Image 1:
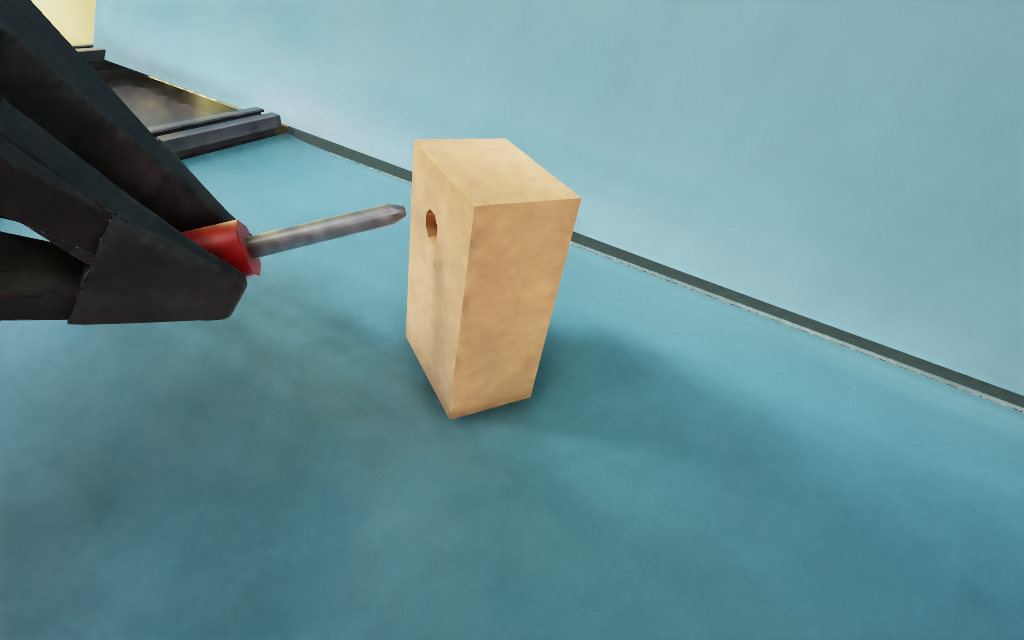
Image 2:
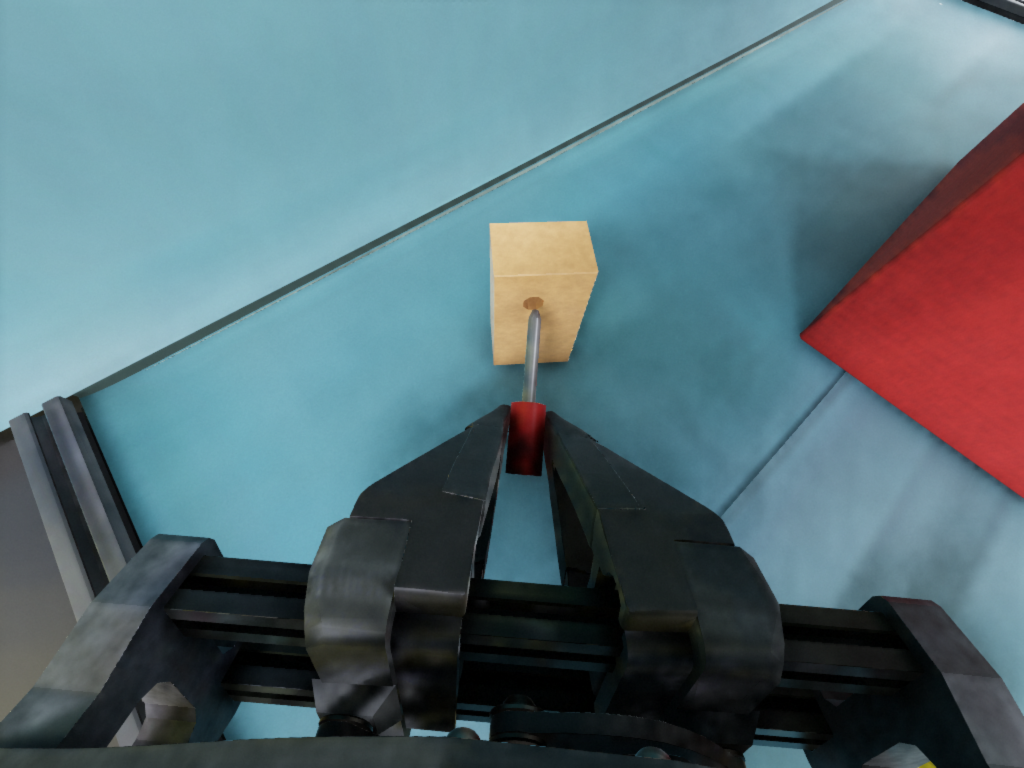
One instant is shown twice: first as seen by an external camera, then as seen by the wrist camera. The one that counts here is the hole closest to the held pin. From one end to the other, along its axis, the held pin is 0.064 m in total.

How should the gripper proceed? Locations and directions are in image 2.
Tilt the held pin's back end 11° right and 13° to the near side, pivoting on its leading end. Shift the held pin 5 mm to the far side. Then guide it straight in.
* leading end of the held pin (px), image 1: (405, 210)
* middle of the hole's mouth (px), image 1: (431, 226)
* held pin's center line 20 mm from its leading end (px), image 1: (325, 229)
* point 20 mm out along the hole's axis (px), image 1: (354, 233)
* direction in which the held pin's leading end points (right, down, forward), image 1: [0.94, -0.28, 0.18]
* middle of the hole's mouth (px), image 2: (533, 303)
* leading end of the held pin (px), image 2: (535, 310)
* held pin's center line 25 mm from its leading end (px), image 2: (530, 371)
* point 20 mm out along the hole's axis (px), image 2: (538, 344)
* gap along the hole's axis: 7 mm
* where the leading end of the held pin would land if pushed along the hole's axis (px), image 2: (533, 296)
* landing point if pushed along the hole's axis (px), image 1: (432, 208)
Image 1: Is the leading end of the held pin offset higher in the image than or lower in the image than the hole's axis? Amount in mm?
4 mm higher
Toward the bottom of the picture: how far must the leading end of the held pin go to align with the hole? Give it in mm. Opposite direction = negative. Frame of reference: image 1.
4
